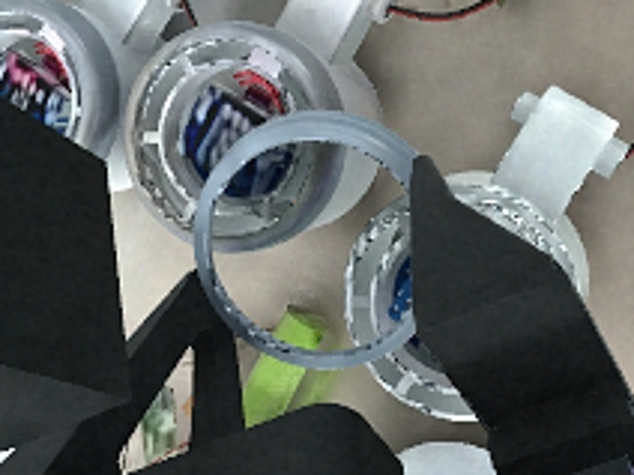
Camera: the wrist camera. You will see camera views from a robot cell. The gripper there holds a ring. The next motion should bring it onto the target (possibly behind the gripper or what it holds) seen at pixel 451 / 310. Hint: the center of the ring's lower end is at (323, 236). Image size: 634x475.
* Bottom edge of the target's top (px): (450, 420)
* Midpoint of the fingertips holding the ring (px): (315, 232)
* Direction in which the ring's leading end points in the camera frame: [0.19, -0.16, 0.97]
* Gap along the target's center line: 8.1 mm
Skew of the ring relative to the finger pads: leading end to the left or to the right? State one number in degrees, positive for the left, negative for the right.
0.9
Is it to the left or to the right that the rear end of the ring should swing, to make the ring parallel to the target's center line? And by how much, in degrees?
Left, 8.5 degrees
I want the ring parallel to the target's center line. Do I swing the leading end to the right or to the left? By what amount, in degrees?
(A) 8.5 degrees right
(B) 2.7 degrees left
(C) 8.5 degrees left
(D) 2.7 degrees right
A
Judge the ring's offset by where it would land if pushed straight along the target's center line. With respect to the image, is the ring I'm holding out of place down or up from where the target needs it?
up
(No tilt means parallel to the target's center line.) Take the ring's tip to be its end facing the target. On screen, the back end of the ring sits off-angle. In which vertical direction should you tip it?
Up
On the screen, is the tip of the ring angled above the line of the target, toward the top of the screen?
Yes
